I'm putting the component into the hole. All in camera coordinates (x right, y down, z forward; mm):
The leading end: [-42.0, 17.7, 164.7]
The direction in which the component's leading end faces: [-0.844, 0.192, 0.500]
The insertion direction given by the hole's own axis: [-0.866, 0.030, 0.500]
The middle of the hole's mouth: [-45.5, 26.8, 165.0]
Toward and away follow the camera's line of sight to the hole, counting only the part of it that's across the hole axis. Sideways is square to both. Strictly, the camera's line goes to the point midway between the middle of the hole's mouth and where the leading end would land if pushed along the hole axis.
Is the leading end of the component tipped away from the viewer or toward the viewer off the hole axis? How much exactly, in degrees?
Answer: Away, 2 deg
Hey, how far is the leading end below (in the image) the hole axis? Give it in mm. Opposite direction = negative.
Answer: -9.2
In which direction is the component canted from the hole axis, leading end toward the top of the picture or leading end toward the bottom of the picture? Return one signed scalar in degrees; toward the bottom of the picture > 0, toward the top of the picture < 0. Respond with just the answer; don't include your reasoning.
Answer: 9
